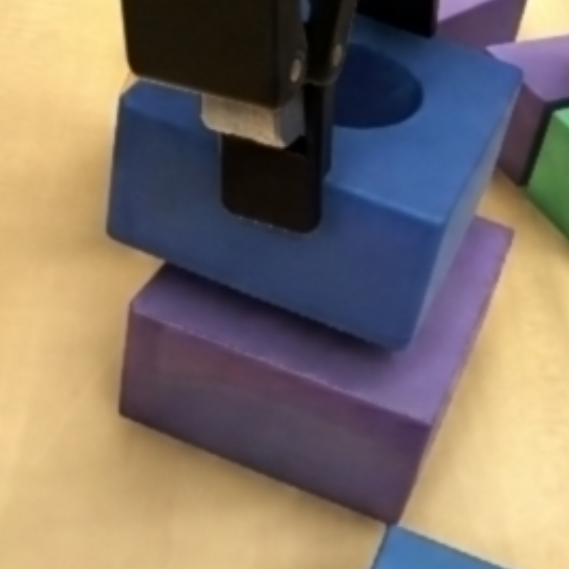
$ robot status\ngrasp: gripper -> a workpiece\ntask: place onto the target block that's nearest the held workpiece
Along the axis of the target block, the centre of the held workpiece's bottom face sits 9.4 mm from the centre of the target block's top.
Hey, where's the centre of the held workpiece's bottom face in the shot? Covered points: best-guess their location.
(316, 203)

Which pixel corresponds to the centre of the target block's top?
(343, 261)

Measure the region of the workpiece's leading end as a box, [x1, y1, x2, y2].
[96, 86, 493, 358]

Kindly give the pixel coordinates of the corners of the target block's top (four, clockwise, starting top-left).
(273, 135), (518, 227), (436, 427), (124, 303)

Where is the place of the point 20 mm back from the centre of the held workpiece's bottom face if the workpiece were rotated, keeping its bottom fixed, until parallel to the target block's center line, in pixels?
(329, 141)

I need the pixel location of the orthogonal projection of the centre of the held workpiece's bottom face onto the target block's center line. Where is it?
(349, 233)

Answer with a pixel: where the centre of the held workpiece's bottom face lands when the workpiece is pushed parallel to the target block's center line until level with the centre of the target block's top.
(311, 231)

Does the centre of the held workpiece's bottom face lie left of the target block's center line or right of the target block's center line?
Left

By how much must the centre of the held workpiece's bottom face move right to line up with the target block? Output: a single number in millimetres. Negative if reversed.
9.6

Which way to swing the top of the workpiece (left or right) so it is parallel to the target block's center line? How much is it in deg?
0°

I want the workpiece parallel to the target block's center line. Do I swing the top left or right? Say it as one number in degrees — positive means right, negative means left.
0

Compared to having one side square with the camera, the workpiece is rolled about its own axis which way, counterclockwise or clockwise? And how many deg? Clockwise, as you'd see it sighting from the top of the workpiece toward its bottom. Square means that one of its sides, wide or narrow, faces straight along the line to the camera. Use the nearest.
16° clockwise

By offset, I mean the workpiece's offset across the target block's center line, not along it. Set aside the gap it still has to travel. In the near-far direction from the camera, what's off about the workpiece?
It's too far from the camera.

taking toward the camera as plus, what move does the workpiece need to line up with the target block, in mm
+8.8 mm
